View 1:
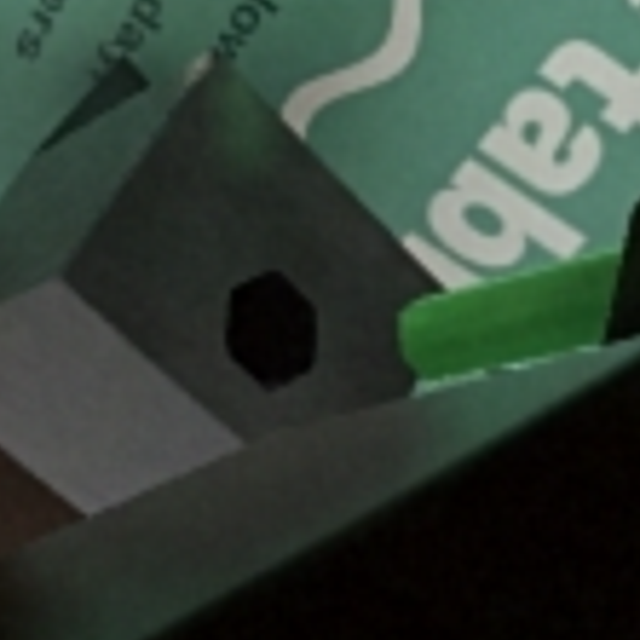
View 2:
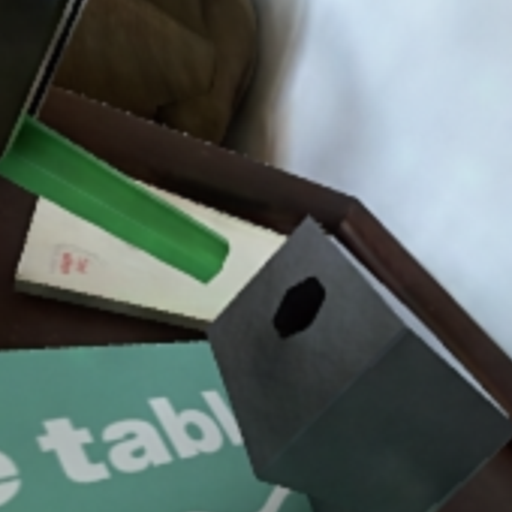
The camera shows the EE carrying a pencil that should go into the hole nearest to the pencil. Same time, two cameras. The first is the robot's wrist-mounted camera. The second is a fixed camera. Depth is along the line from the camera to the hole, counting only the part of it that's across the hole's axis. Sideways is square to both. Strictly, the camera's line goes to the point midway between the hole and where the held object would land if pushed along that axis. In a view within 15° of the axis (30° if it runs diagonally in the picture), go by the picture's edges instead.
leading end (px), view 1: (424,341)
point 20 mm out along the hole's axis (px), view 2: (201,237)
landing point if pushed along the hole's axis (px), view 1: (353,358)
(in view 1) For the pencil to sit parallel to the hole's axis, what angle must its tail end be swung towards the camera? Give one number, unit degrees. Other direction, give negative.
9.2
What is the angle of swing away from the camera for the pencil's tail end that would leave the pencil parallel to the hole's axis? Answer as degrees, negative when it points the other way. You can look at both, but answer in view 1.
-9.2
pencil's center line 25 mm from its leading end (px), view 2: (53,167)
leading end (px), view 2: (217,262)
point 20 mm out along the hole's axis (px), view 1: (399,293)
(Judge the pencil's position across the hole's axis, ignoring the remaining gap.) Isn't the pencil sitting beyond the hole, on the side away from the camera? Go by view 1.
Yes
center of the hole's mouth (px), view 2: (298,307)
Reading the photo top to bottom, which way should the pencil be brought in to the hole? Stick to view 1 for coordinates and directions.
Toward the top
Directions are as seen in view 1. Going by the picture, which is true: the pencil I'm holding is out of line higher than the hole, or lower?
lower
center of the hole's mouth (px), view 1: (272,330)
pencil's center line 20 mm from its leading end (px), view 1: (589,300)
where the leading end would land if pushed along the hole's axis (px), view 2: (266,296)
